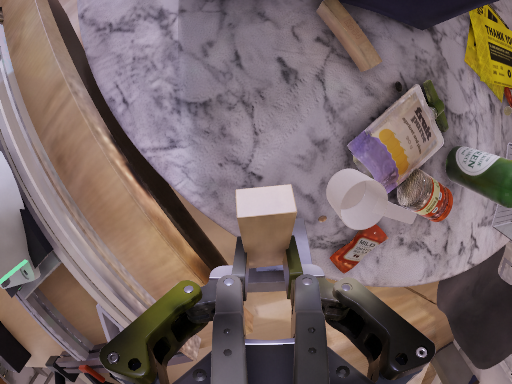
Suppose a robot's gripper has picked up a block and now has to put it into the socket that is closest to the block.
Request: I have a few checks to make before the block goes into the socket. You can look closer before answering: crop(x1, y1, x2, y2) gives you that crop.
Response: crop(190, 120, 360, 290)
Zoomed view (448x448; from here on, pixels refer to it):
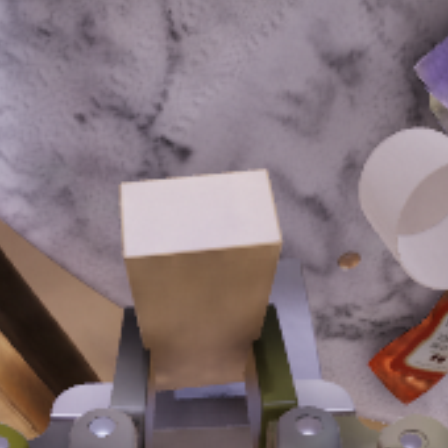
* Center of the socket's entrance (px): (218, 373)
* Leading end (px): (198, 361)
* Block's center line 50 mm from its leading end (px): (198, 280)
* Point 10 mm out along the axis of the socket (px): (219, 355)
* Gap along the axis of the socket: 10 mm
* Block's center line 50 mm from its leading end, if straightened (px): (194, 237)
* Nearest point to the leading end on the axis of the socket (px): (219, 355)
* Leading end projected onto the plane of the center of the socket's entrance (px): (199, 379)
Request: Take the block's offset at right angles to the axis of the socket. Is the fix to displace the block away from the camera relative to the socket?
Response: Yes
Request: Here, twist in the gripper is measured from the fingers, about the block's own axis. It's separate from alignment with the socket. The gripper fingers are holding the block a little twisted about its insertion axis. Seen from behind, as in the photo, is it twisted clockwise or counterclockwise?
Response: Counterclockwise
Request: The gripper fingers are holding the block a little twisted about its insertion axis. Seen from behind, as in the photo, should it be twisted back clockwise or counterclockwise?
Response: Clockwise
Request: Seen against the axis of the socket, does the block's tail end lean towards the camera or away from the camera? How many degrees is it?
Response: Towards, 12 deg
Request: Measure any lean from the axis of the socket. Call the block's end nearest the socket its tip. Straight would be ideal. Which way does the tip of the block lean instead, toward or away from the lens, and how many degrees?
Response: Away from the lens, 12°
